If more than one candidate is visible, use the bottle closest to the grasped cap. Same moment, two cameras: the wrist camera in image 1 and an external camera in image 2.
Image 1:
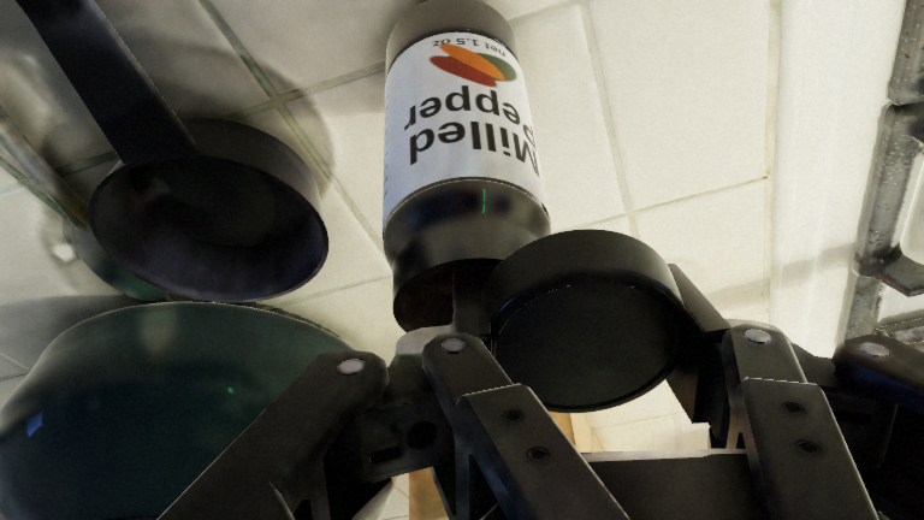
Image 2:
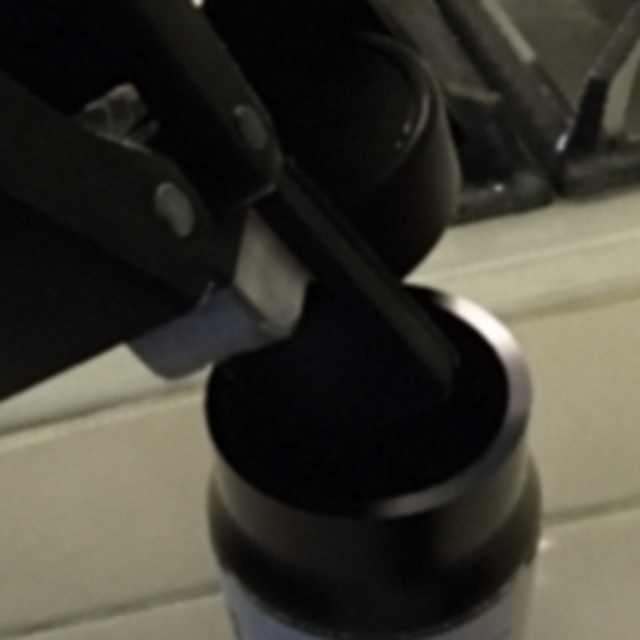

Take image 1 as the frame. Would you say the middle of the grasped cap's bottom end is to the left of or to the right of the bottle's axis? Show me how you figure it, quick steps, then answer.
Leading end at (575, 305), bottle at (473, 307)
Gap along the axis ≈ 8.1 mm
Pushed straight on, it lands at (569, 276)
Its miss has a component of 100.1 px to the right
Scale that way ≈ 4.17 px/mm
Offset = 100.1 / 4.17 = 24.0 mm
Answer: Right
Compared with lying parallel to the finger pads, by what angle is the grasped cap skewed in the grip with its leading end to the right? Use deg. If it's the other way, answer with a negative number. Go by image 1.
0
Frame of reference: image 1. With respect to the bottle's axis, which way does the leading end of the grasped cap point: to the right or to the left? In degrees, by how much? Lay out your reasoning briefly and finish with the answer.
Leading end at (575, 305)
10 mm back along its center line: (582, 337)
If it were straight, that would be at (582, 343)
The difference has a component of 0.1 px to the left
At about 4.64 px/mm, that's 0.1 / 4.64 = 0.0 mm
Its back end leans asin(0.0 / 10) = 0° that way
Answer: 0°
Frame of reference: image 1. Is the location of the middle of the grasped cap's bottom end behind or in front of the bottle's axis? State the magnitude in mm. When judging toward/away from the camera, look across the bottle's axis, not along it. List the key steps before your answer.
Image 1: leading end at (575, 305), bottle at (473, 307)
Image 2: leading end at (289, 219), bottle at (362, 388)
Let g be the gap along the axis, d the offset away from image 1's camera, and s the offset to the right in image 1
s ≈ 24.0 mm
In image 1 it looks 1.4 mm out along the axis: 0.83 g + 0.56 d - 0.05 s = 1.4
In image 2 it looks -8.2 mm across the axis (right is positive): 1.0 d - 0.03 s = -8.2
Solving: g = 8.2 mm, d = -7.5 mm
Answer: In front, 7.5 mm
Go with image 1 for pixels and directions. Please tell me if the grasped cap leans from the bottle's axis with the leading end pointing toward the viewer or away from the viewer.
Away
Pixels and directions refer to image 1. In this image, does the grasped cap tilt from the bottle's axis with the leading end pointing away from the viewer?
Yes
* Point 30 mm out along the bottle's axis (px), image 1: (482, 421)
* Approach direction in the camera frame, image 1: [-0.06, -0.79, 0.62]
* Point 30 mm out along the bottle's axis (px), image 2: (351, 195)
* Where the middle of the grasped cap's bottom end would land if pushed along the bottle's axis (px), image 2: (294, 265)
